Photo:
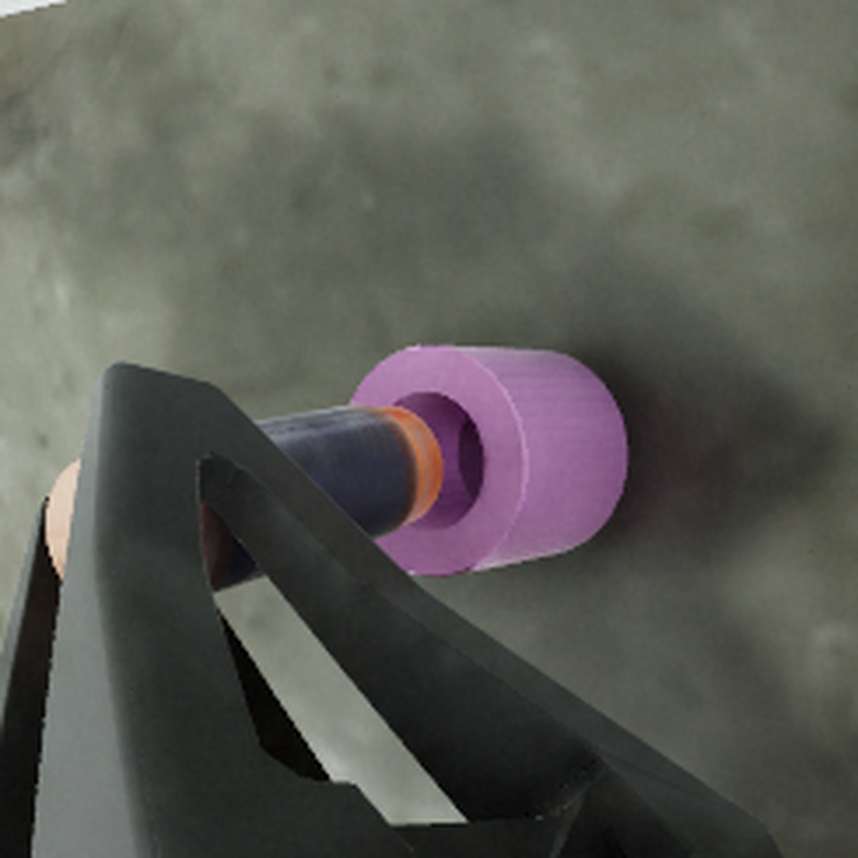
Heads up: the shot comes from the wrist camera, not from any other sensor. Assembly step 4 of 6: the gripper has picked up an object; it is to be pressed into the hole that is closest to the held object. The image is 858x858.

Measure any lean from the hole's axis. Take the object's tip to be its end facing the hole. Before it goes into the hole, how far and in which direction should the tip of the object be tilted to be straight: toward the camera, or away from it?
5° toward the camera

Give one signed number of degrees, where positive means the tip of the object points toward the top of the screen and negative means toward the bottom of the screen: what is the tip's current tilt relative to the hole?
5

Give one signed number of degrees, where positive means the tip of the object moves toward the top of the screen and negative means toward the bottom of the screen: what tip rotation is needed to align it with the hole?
-5

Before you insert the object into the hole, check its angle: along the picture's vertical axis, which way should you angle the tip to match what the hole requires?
Down
